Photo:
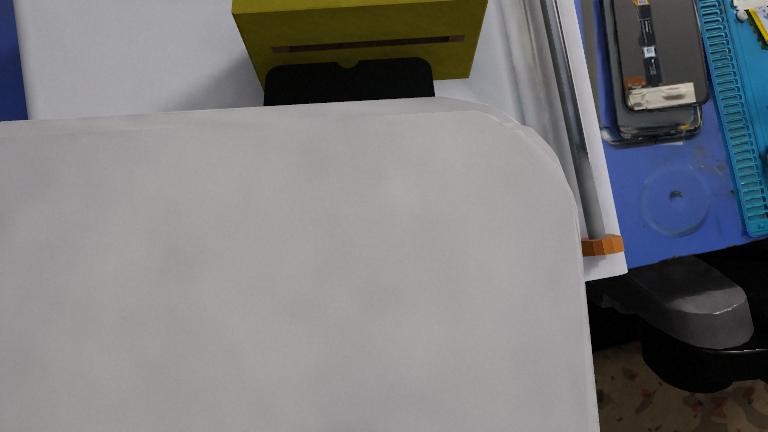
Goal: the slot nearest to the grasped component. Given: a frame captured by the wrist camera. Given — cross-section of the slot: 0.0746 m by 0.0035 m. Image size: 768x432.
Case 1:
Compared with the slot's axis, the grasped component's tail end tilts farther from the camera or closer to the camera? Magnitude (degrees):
1 degree closer
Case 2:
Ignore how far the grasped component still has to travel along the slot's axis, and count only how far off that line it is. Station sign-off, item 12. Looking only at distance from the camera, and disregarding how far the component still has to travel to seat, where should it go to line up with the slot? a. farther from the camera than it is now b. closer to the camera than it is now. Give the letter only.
a
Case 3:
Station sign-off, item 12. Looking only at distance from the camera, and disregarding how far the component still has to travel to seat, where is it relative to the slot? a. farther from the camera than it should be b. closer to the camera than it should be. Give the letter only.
b
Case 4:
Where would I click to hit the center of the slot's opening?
(368, 44)
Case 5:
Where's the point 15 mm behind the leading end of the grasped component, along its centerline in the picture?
(349, 88)
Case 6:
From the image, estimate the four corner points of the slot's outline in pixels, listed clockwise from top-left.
(287, 46), (449, 36), (448, 41), (288, 52)
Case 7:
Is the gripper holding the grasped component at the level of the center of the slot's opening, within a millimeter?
no
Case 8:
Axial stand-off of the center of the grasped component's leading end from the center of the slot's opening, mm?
13 mm
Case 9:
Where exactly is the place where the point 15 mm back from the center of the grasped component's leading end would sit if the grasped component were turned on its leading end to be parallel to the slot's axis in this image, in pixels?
(349, 89)
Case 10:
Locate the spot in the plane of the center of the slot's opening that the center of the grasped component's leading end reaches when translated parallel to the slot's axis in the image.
(346, 40)
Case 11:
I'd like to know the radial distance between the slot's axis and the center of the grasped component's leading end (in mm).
10
